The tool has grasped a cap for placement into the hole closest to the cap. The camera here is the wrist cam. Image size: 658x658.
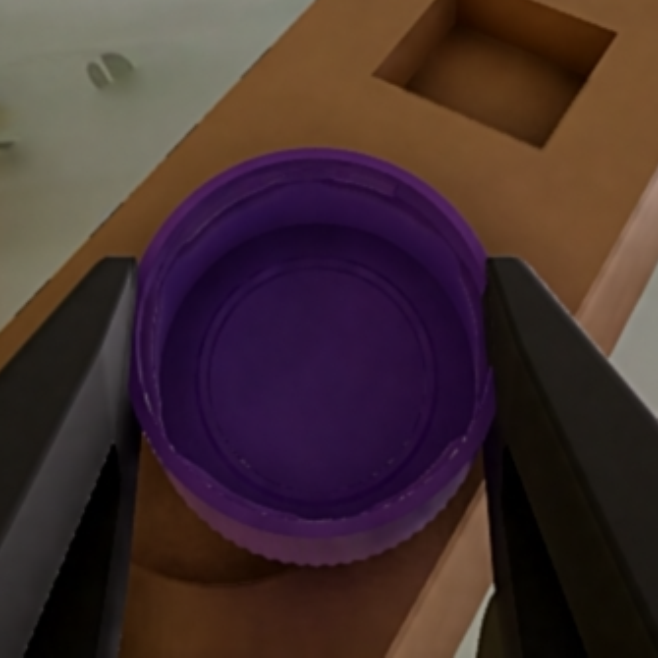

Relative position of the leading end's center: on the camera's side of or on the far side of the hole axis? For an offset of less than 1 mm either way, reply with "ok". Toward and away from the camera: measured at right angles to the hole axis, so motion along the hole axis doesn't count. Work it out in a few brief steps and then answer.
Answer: Leading end at (316, 378), hole at (229, 410)
Gap along the axis ≈ 11.7 mm
Pushed straight in, it lands at (319, 445)
Its miss has a component of 45.0 px towards the camera
Scale that way ≈ 9.39 px/mm
Offset = 45.0 / 9.39 = 4.8 mm
Final answer: camera's side
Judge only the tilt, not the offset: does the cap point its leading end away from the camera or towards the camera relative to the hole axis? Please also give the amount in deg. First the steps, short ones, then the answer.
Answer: Leading end at (316, 378)
10 mm back along its center line: (315, 347)
If it were straight, that would be at (314, 314)
The difference has a component of 30.3 px towards the camera
At about 10.09 px/mm, that's 30.3 / 10.09 = 3.0 mm
Its tail end leans asin(3.0 / 10) = 17° that way, so its leading end points away from the camera
Final answer: away, 17°
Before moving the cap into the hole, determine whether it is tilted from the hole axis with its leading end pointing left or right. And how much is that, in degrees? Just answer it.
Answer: right, 1°
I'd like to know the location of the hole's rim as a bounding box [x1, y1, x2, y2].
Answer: [59, 268, 397, 584]
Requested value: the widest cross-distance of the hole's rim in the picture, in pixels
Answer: 344 px
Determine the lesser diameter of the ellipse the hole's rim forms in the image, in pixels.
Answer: 311 px
